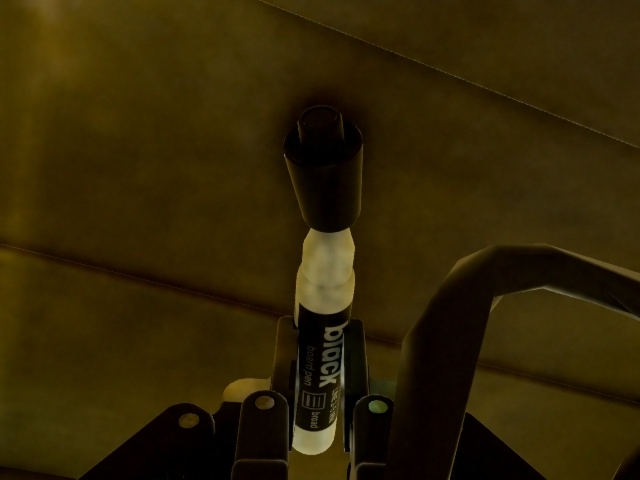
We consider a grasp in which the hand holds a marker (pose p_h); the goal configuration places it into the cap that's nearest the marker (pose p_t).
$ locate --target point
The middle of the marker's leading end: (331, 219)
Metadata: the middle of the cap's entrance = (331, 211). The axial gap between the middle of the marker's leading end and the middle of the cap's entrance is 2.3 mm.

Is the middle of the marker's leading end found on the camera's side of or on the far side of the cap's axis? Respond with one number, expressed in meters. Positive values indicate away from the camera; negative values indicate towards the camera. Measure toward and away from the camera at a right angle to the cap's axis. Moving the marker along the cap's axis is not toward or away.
-0.0004
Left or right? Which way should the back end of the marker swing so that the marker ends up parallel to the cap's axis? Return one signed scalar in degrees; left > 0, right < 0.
-10
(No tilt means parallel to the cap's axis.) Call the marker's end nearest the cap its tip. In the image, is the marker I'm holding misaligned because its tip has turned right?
Yes
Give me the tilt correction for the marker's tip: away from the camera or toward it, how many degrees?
Toward the camera, 4°
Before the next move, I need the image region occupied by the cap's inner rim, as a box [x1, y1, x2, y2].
[304, 192, 359, 232]
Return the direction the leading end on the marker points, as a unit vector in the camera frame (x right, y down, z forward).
[0.06, -0.74, -0.67]
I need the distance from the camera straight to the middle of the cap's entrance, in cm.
15.6 cm
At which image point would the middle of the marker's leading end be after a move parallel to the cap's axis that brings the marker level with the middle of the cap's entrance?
(330, 213)
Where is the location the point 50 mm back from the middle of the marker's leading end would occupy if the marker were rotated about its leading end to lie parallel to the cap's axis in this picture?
(345, 326)
